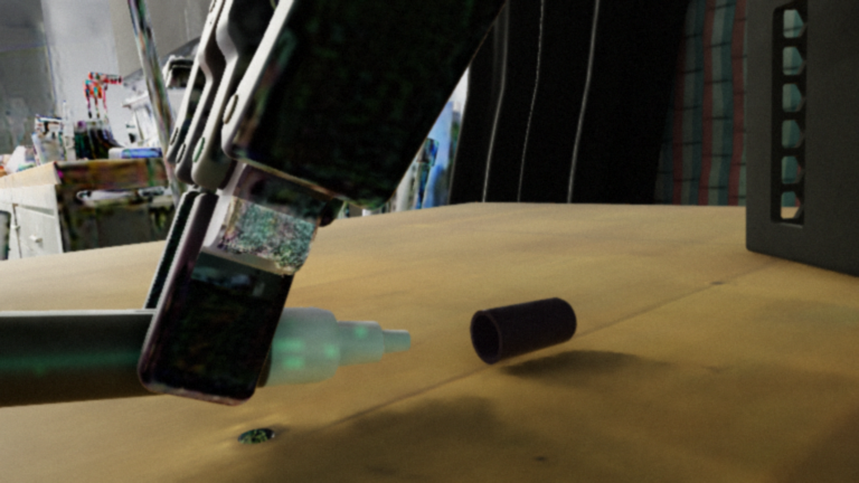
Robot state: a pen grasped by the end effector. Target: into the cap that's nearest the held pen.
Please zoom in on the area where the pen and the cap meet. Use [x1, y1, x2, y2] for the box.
[260, 190, 530, 460]
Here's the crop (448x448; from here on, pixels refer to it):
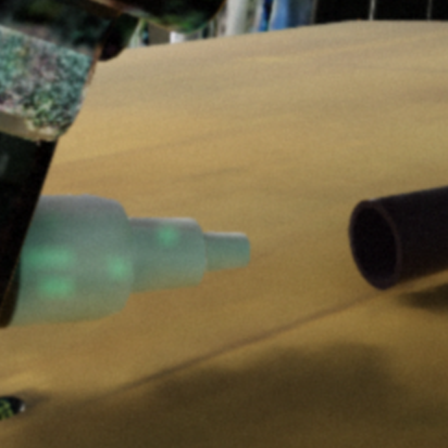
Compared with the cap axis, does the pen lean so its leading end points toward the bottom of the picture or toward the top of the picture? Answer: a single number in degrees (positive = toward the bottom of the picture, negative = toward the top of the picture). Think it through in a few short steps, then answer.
Leading end at (242, 250)
30 mm back along its center line: (44, 259)
If it were straight, that would be at (46, 294)
The difference has a component of 34.4 px toward the top of the picture
At about 7.56 px/mm, that's 34.4 / 7.56 = 4.6 mm
Its rear end leans asin(4.6 / 30) = 9° that way, so its leading end points toward the bottom of the picture
Answer: 9
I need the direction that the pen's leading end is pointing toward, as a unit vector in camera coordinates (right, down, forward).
[0.87, 0.04, 0.49]
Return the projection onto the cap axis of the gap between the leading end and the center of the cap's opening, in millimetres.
23.1
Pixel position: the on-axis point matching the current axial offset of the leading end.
(247, 275)
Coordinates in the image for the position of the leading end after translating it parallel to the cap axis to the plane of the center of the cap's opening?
(369, 222)
